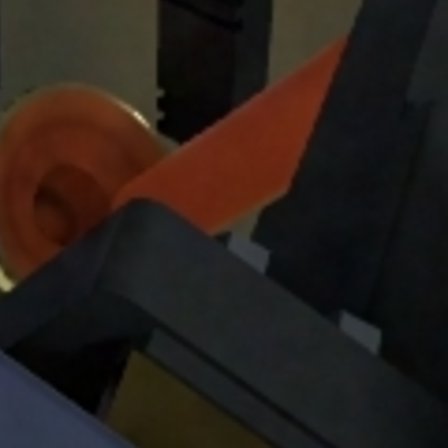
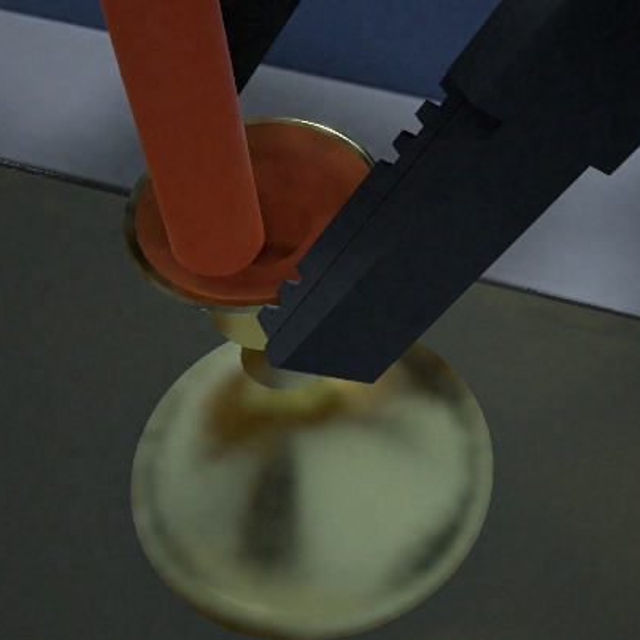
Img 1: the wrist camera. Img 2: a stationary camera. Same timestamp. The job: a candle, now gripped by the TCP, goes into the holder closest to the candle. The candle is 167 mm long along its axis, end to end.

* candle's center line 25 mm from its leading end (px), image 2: (179, 81)

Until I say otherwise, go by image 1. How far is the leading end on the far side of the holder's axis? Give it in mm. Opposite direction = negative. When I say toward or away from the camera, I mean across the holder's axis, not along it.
6

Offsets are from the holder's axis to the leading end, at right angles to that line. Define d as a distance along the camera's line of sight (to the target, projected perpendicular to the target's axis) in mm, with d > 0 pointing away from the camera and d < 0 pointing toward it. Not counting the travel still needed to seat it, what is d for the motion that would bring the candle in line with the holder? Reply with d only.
-6
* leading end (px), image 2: (219, 245)
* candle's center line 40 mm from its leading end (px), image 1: (289, 131)

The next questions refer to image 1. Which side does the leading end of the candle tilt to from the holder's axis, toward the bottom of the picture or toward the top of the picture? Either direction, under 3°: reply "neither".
neither
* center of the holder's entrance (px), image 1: (87, 196)
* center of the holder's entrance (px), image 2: (256, 204)
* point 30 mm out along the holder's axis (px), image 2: (214, 9)
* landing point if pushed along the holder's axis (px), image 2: (221, 252)
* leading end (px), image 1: (144, 222)

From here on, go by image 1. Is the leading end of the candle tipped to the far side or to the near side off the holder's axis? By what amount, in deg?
far side, 2°
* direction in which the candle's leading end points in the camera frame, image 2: [0.02, 0.63, 0.78]
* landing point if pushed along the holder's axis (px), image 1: (139, 225)

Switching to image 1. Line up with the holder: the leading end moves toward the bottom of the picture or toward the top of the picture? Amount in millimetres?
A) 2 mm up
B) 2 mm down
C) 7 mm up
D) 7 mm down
C

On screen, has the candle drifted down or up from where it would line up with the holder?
Down
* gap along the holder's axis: 1 mm
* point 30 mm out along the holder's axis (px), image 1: (194, 129)

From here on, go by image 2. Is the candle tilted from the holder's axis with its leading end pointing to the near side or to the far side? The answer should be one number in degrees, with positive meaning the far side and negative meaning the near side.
-2

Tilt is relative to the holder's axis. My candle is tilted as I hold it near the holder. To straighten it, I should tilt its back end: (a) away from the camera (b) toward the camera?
b
